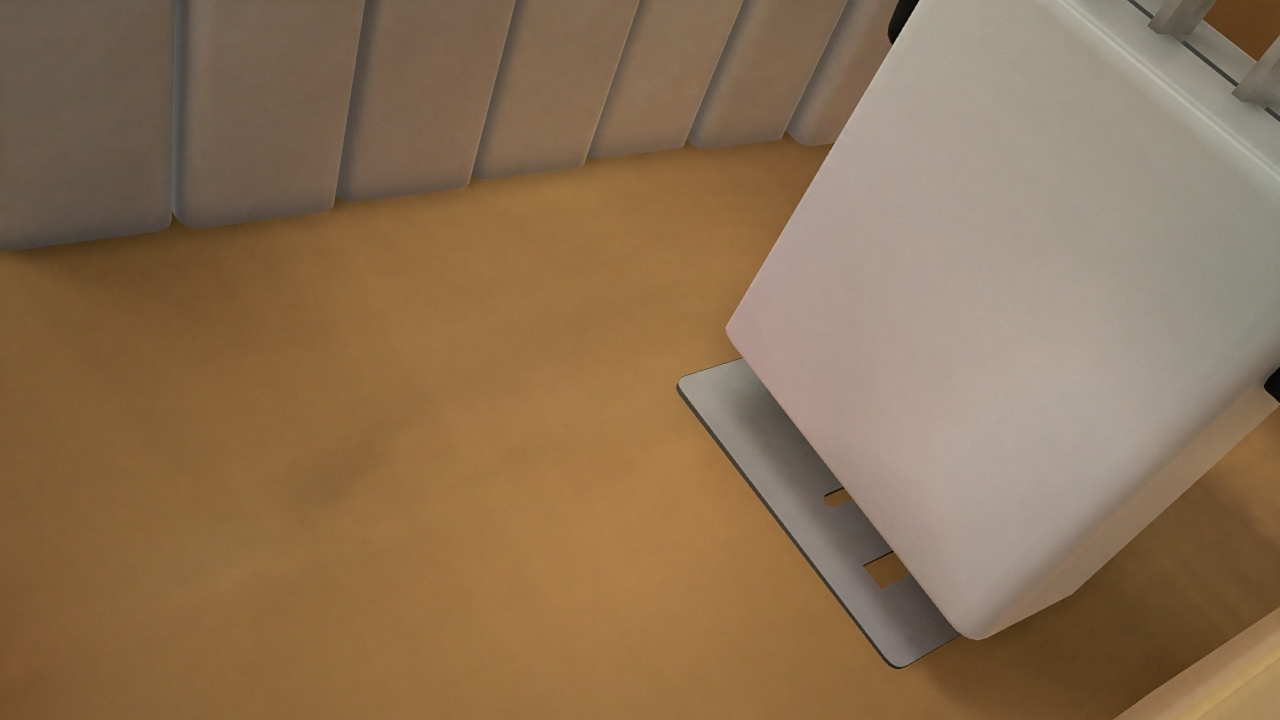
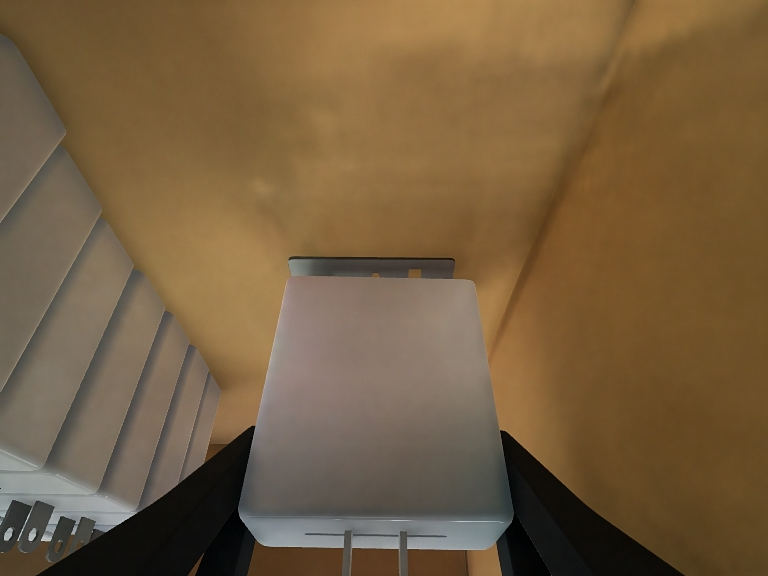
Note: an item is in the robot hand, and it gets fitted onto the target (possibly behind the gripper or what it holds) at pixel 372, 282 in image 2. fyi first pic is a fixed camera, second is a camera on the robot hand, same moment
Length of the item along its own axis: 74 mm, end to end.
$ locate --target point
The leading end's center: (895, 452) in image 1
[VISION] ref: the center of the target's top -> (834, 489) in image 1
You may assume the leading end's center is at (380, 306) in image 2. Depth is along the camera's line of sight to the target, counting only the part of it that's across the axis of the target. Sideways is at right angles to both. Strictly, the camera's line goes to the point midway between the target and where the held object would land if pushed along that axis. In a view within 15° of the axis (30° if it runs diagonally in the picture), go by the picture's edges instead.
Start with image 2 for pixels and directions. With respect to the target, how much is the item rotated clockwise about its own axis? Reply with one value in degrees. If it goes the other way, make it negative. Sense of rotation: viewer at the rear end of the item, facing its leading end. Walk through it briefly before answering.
Across its leading end, its midline runs from (291, 304) to (469, 308)
Matched to the target, that would run from (291, 305) to (469, 306)
So it's rolled about 1° clockwise
=> +1

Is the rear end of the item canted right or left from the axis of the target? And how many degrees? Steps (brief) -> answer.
Leading end at (380, 306)
50 mm back along its center line: (376, 476)
If it were straight, that would be at (377, 482)
The difference has a component of 0.6 px left
At about 4.36 px/mm, that's 0.6 / 4.36 = 0.1 mm
Its rear end leans asin(0.1 / 50) = 0° that way
=> 0°

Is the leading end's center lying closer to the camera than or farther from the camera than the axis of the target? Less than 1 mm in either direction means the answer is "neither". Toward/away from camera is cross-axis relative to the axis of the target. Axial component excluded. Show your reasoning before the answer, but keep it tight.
Image 2: leading end at (380, 306), target at (372, 282)
Image 1: leading end at (895, 452), target at (834, 489)
Let g be the gap along the axis, d the offset away from image 2's camera, and s the offset to the right in image 2
s ≈ 2.8 mm
In image 2 it looks 7.0 mm out along the axis: 0.79 g + 0.61 d - 0.01 s = 7.0
In image 1 it looks 8.8 mm out along the axis: 0.72 g - 0.63 d - 0.29 s = 8.8
Solving: g = 11.0 mm, d = -2.7 mm
=> Closer

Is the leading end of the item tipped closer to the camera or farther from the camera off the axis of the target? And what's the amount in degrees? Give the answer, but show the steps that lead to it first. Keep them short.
If it were straight, the item would be seen about 55° from end-on
It's seen about 50° from end-on
Its rear end leans 55 - 50 = 5° closer to the camera, so its leading end points farther from the camera
=> 5° farther

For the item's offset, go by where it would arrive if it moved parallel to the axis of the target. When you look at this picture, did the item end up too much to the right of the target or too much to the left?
right

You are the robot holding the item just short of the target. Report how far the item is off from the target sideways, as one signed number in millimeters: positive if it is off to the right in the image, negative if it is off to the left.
+2.8 mm
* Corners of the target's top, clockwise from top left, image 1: (671, 378), (786, 342), (1008, 607), (894, 673)
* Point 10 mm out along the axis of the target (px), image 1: (865, 446)
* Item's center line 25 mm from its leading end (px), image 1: (1000, 322)
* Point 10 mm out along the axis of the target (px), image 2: (371, 308)
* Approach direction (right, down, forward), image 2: [0.01, -0.80, 0.60]
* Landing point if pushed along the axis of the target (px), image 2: (381, 277)
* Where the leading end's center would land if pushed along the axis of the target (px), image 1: (860, 499)
